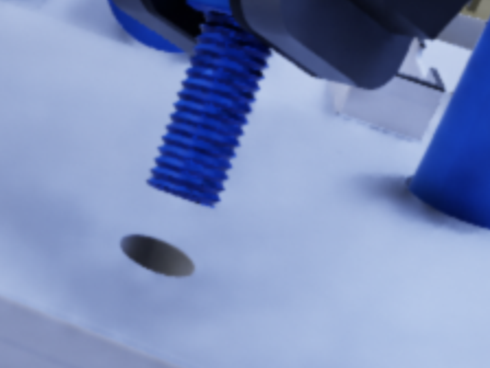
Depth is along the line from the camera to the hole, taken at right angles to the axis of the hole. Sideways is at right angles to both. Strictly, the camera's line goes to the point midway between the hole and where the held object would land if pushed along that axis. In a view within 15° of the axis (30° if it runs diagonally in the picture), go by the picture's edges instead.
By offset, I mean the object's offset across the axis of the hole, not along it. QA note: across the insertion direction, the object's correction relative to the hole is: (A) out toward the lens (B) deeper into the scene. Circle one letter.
B
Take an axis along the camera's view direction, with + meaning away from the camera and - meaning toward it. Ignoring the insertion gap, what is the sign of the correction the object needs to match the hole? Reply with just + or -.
+
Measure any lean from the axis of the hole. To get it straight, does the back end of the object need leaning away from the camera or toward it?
Toward the camera
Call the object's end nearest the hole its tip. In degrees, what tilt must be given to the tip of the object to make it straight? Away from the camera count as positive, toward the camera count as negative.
+18°
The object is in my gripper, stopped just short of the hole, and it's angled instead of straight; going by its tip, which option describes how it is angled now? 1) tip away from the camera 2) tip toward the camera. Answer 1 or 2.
2
